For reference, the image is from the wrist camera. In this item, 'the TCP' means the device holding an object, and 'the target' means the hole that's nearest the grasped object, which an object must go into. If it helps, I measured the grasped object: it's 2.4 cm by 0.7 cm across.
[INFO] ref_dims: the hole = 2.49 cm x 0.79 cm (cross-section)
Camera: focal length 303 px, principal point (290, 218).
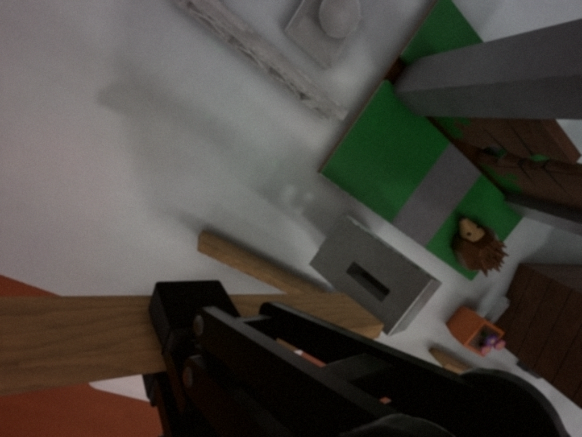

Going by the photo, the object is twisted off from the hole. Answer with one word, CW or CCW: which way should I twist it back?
CW
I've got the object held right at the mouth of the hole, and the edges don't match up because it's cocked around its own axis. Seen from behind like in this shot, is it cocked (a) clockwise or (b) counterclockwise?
b
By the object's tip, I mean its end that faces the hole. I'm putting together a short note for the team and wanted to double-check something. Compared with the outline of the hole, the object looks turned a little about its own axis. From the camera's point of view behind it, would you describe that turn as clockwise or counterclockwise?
Counterclockwise
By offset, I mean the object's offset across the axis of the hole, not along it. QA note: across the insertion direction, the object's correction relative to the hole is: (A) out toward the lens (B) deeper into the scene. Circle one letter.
B
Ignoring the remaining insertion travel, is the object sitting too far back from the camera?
No.
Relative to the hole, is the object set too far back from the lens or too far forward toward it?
Too far forward toward the lens, 6.6 mm.
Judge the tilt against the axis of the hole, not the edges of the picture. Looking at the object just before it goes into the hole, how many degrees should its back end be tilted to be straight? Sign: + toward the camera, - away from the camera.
+21°
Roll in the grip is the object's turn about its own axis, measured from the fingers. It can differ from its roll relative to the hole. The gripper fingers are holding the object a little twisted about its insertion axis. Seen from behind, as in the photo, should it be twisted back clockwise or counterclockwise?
Clockwise
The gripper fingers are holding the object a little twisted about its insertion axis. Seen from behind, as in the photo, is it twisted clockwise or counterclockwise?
Counterclockwise
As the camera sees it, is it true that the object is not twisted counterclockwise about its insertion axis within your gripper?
No
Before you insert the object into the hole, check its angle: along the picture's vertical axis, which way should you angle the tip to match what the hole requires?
Down
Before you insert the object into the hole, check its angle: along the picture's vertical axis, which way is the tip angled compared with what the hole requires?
Up
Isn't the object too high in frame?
No
